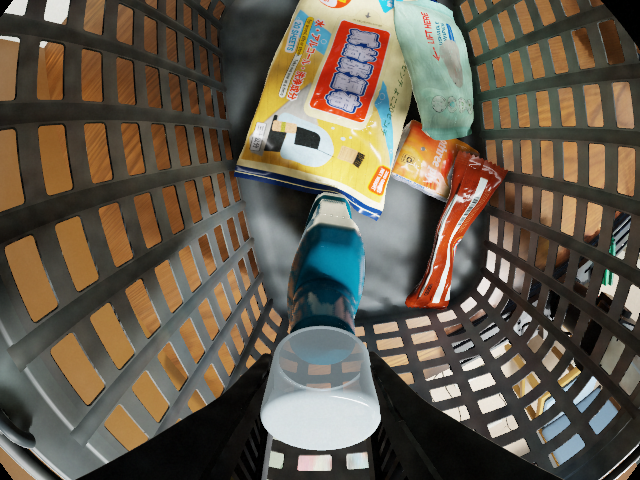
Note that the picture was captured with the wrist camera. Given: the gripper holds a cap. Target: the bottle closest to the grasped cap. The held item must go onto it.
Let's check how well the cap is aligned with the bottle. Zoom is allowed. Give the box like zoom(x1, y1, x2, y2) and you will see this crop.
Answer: zoom(230, 270, 400, 440)
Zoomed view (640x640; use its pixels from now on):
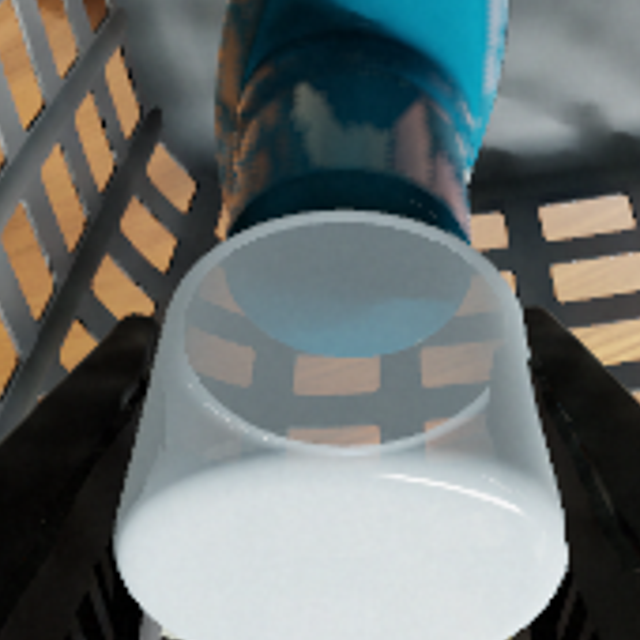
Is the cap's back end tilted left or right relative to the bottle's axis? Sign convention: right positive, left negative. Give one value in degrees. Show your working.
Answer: Leading end at (344, 346)
20 mm back along its center line: (341, 518)
If it were straight, that would be at (336, 518)
The difference has a component of 4.9 px right
At about 13.08 px/mm, that's 4.9 / 13.08 = 0.4 mm
Its back end leans asin(0.4 / 20) = 1° that way, so its leading end points left
Answer: 1
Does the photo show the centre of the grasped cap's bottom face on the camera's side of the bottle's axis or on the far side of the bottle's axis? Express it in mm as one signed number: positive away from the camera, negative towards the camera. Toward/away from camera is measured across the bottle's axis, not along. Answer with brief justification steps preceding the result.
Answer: Leading end at (344, 346), bottle at (347, 278)
Gap along the axis ≈ 11.7 mm
Pushed straight on, it lands at (348, 266)
Its miss has a component of 11.2 px towards the camera
Scale that way ≈ 7.37 px/mm
Offset = 11.2 / 7.37 = 1.5 mm
Answer: -1.5
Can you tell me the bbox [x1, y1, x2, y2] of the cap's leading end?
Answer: [165, 206, 524, 456]
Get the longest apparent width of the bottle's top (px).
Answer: 250 px
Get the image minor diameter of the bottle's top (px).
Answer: 187 px
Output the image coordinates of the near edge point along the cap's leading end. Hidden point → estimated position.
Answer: (350, 205)
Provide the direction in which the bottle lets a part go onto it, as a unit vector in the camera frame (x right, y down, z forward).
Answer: [0.04, -0.32, 0.95]
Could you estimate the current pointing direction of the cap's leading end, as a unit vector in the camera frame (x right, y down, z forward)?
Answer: [0.02, -0.32, 0.95]
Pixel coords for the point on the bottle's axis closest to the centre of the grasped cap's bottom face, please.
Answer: (344, 357)
